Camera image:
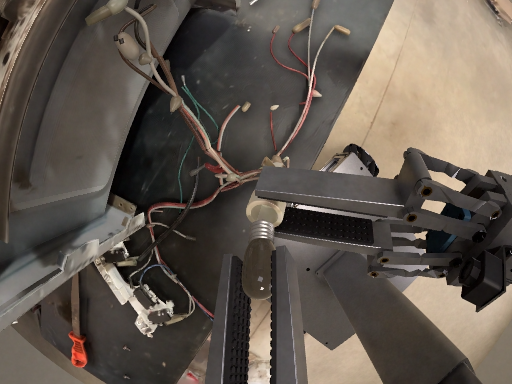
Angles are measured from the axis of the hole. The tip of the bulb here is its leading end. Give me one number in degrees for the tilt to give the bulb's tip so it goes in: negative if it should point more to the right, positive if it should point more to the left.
-12°
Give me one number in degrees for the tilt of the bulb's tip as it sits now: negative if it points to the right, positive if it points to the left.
+12°
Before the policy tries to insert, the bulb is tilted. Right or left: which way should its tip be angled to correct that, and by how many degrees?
Right, 12 degrees
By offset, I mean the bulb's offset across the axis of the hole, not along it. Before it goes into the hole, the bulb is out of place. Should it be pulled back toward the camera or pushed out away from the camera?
Pulled back
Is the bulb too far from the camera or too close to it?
Too far from the camera, by 1.9 mm.
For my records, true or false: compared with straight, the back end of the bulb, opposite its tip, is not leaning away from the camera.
False
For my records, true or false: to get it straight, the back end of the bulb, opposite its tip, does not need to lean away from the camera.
True
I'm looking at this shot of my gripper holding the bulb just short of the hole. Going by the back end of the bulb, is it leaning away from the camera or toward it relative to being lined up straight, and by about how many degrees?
Away from the camera, 5°
